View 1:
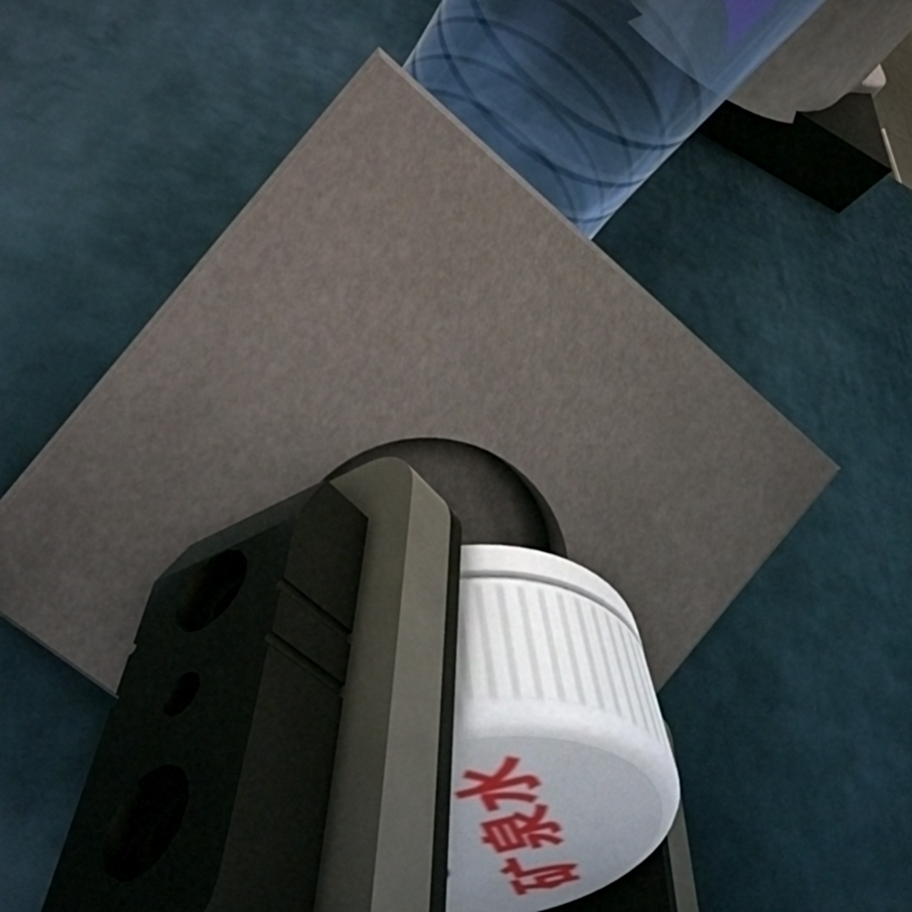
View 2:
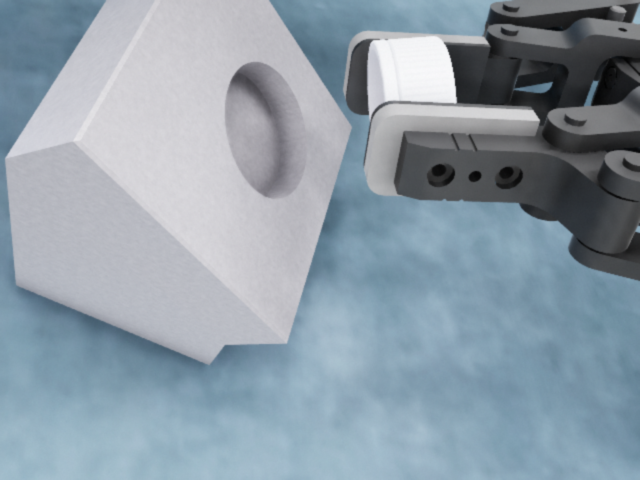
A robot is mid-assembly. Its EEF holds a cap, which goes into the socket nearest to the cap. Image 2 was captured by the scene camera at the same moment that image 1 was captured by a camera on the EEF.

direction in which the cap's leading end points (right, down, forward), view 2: [-0.99, 0.10, -0.04]
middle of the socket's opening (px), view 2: (269, 130)
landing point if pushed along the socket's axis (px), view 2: (268, 130)
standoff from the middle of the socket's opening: 34 mm
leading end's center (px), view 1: (463, 666)
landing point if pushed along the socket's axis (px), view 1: (425, 582)
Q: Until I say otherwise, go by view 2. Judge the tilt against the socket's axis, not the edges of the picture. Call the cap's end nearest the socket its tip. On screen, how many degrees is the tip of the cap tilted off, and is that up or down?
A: 7°, up
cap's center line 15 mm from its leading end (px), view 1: (481, 816)
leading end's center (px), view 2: (376, 107)
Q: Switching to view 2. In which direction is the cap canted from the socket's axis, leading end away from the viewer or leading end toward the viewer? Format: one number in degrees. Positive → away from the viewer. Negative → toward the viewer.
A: -34
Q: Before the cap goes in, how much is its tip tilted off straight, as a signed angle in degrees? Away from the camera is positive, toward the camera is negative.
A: -34°
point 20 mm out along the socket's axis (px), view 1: (445, 627)
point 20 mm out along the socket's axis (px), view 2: (329, 117)
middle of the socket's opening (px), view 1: (425, 584)
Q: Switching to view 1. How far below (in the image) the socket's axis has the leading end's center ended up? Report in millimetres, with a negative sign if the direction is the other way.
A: 0
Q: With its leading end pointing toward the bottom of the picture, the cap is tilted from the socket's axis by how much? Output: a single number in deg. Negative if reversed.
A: -34
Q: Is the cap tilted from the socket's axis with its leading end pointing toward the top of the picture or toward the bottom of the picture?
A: up
